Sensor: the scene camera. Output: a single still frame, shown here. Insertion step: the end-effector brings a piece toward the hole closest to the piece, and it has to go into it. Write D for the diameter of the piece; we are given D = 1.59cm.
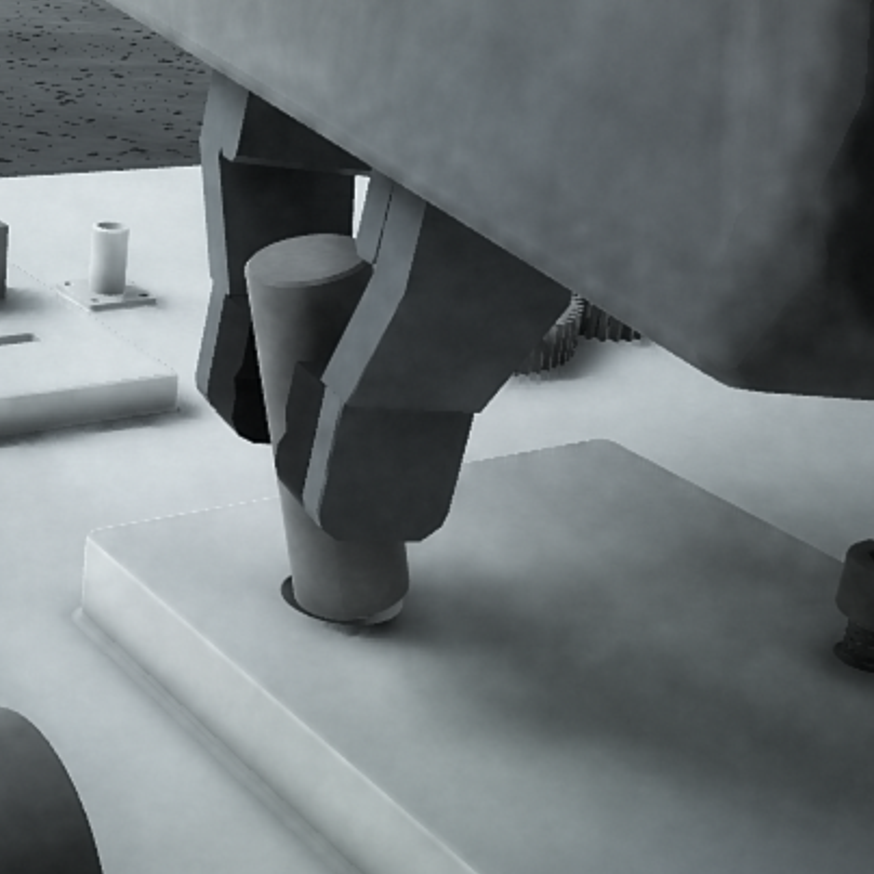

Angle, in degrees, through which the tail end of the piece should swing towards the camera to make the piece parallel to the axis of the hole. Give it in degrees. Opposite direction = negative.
-7
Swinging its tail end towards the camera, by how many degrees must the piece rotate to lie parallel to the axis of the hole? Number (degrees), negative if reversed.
-7
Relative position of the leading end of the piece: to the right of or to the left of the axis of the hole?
right
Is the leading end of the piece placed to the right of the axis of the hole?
yes
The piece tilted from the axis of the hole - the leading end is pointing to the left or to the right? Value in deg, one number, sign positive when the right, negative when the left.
13
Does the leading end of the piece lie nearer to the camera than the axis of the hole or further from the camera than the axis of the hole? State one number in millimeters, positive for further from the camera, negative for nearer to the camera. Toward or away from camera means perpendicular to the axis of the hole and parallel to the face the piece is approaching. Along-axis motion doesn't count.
-3
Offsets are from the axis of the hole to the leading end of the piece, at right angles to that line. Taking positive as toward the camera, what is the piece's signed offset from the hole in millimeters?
+3 mm
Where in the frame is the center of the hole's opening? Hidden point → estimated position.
(341, 594)
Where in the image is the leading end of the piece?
(352, 589)
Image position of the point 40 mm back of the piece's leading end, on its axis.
(316, 325)
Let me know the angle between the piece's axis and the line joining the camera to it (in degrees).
57°
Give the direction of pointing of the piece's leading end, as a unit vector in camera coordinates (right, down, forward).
[0.15, 0.88, 0.46]
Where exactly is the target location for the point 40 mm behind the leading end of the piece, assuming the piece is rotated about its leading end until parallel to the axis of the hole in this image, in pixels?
(389, 313)
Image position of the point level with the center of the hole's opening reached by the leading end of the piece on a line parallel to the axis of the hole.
(349, 606)
